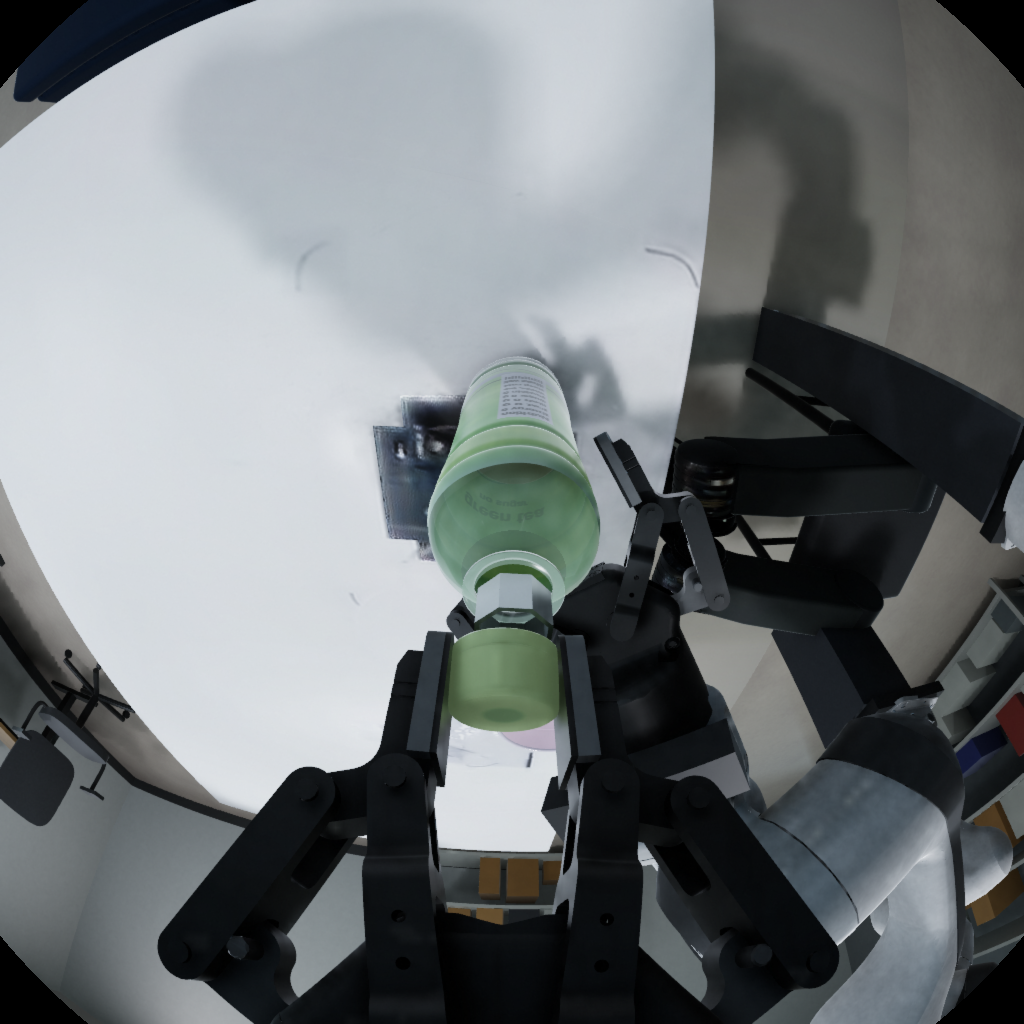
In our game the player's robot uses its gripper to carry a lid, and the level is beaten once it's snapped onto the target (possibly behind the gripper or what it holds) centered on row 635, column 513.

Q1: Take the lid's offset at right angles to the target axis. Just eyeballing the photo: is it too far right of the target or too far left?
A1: It's too far left.
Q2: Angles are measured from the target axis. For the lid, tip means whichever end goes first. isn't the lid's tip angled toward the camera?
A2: yes
